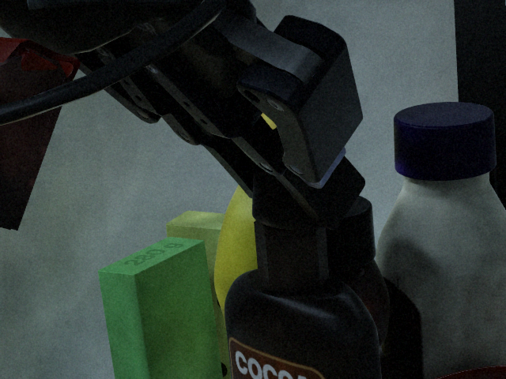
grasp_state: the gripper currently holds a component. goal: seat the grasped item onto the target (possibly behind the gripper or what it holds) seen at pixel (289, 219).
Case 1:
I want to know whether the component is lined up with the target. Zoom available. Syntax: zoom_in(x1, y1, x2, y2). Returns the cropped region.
zoom_in(210, 160, 370, 320)
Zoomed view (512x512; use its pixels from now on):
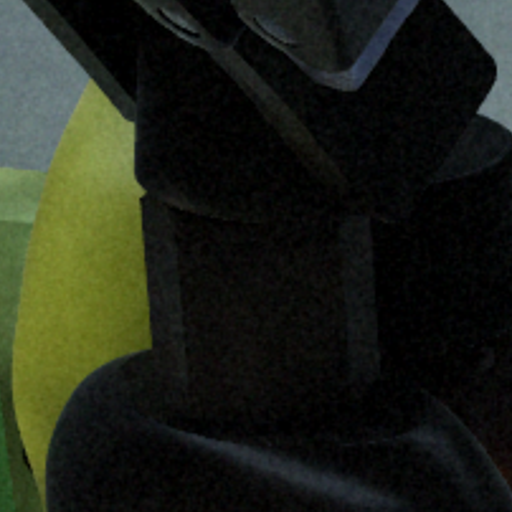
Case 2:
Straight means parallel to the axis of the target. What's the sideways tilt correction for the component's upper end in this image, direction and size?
Left, 6°
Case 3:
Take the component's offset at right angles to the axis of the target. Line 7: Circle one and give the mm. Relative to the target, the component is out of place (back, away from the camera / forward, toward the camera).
Forward, toward the camera, 3.3 mm
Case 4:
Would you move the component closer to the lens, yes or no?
No
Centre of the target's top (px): (254, 189)
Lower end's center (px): (271, 178)
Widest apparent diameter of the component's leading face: 276 px
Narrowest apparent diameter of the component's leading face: 92 px
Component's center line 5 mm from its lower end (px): (273, 135)
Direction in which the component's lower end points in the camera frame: [-0.04, 0.94, 0.33]
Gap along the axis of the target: 2.2 mm
